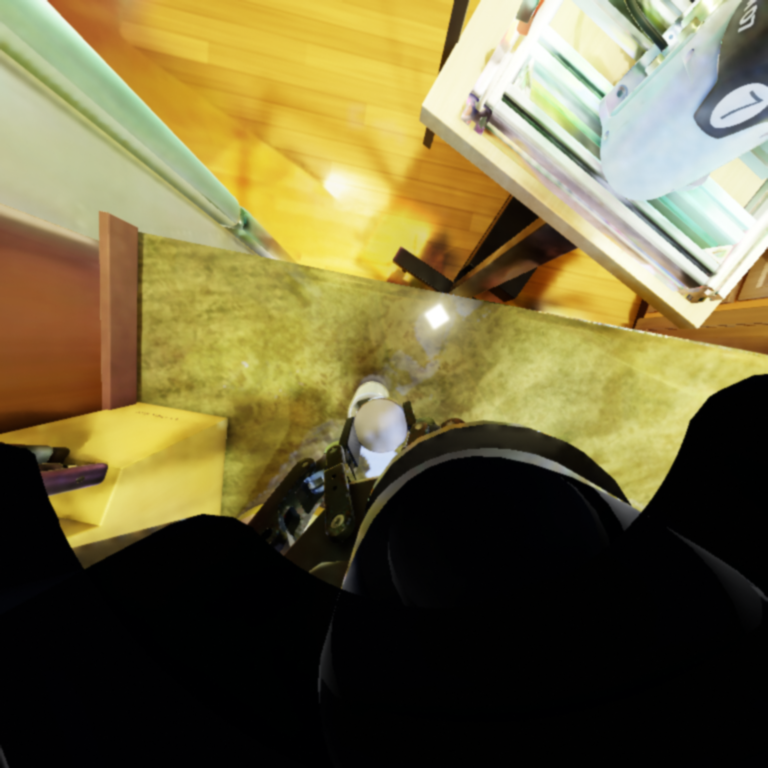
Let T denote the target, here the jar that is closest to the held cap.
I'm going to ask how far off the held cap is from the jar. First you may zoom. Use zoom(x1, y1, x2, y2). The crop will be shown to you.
zoom(320, 380, 450, 510)
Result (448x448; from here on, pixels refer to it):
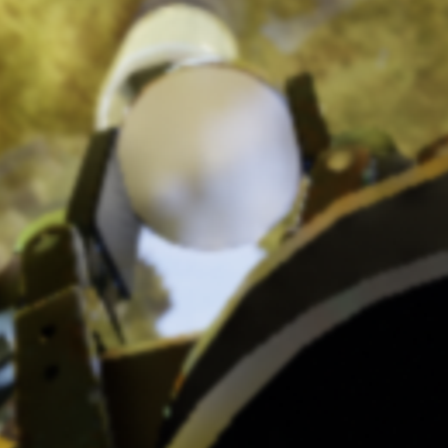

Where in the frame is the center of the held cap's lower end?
(215, 147)

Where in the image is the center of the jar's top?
(169, 130)

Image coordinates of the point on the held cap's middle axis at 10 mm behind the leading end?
(209, 155)

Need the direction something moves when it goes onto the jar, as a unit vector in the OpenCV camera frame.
[-0.03, -0.16, 0.99]

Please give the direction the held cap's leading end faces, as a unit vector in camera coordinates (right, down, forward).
[0.14, -0.02, 0.99]

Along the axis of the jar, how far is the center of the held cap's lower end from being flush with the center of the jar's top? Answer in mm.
Hard to tell from this far: about 10 to 31 mm. A closer look would help.

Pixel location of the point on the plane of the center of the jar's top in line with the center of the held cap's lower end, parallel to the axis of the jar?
(214, 130)

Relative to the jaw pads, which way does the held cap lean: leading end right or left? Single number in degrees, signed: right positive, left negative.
2

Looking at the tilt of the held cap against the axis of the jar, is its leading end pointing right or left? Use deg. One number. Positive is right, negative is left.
10

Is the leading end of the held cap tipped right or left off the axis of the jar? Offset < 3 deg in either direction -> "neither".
Right

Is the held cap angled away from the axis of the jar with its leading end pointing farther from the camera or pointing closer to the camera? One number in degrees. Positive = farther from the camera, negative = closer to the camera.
8

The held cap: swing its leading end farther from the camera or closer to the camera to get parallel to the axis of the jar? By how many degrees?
Closer, 8 deg

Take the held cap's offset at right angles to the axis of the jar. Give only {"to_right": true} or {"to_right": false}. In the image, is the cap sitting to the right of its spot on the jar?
{"to_right": true}

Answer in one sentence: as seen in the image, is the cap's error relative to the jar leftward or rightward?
Its error is rightward.

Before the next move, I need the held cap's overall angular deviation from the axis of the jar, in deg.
12 deg
